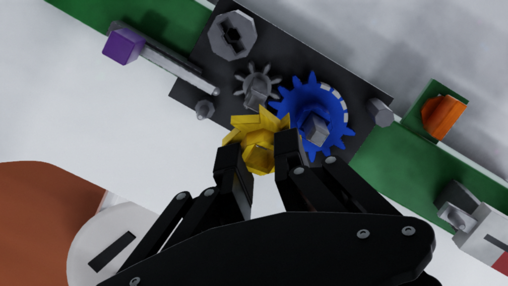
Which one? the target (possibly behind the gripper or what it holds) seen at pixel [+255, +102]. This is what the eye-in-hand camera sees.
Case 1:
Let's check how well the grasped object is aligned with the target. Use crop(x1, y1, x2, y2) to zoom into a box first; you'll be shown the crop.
crop(200, 70, 330, 200)
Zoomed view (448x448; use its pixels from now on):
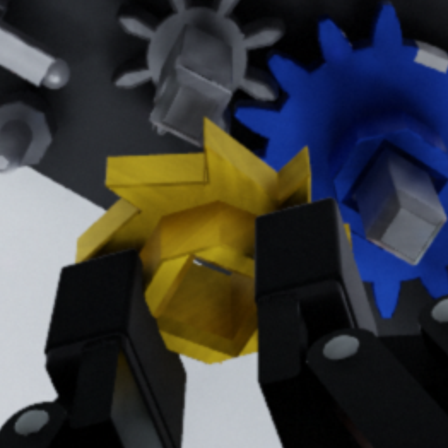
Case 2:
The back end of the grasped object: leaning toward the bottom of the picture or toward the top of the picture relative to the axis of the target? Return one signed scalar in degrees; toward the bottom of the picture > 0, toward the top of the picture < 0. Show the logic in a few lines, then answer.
Leading end at (212, 230)
10 mm back along its center line: (213, 284)
If it were straight, that would be at (211, 257)
The difference has a component of 28.4 px toward the bottom of the picture
At about 8.55 px/mm, that's 28.4 / 8.55 = 3.3 mm
Its back end leans asin(3.3 / 10) = 19° that way, so its leading end points toward the top of the picture
=> 19
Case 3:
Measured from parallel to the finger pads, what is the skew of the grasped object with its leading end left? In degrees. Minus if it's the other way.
0
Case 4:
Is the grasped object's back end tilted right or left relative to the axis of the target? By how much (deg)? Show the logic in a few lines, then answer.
Leading end at (212, 230)
10 mm back along its center line: (213, 284)
If it were straight, that would be at (211, 257)
The difference has a component of 2.8 px right
At about 9.05 px/mm, that's 2.8 / 9.05 = 0.3 mm
Its back end leans asin(0.3 / 10) = 2° that way, so its leading end points left
=> 2 degrees right
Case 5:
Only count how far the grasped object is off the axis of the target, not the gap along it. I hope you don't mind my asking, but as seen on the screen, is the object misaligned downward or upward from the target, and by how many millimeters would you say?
Downward, 9.4 mm
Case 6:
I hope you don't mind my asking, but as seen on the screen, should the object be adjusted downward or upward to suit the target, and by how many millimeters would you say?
Upward, 9.4 mm
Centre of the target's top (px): (189, 112)
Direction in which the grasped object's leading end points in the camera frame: [0.00, -0.61, 0.79]
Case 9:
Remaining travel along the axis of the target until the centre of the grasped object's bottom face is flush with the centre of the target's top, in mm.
Unclear from nearly end-on: probably 6 to 26 mm. A side view would help.
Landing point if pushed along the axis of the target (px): (215, 184)
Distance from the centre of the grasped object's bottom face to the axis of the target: 9.9 mm
